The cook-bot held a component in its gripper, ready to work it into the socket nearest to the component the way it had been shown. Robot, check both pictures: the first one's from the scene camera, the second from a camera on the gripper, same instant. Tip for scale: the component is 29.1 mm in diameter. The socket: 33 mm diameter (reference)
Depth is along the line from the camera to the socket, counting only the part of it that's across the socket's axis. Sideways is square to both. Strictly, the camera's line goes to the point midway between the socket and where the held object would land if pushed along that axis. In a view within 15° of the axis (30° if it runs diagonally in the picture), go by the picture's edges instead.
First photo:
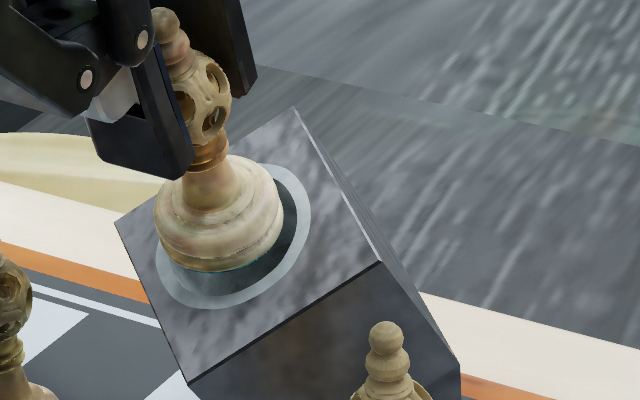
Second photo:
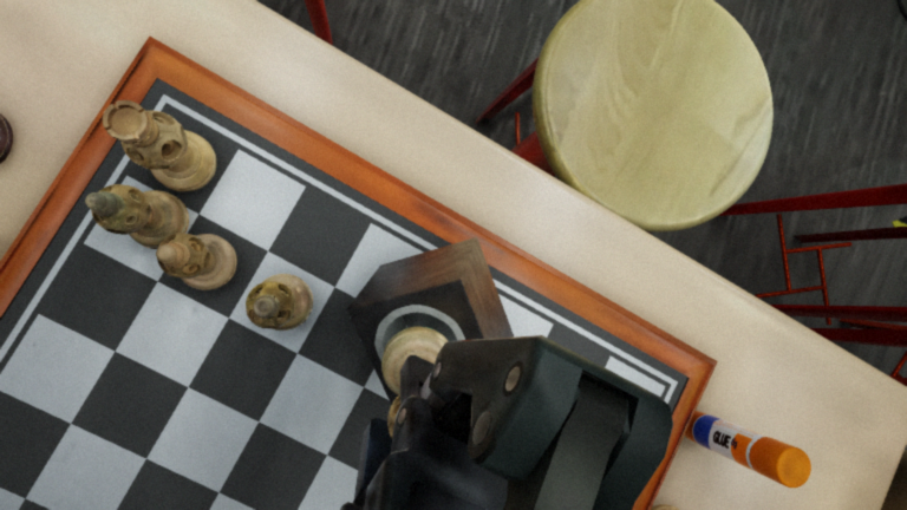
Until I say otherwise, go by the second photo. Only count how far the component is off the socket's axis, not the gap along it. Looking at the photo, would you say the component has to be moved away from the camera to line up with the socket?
No

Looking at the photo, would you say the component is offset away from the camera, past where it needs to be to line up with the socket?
Yes

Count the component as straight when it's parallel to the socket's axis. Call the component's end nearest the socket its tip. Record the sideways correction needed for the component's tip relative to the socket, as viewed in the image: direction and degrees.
Right, 11.4°

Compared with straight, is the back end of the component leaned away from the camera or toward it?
Toward the camera

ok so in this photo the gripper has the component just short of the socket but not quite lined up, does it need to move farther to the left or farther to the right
farther to the left
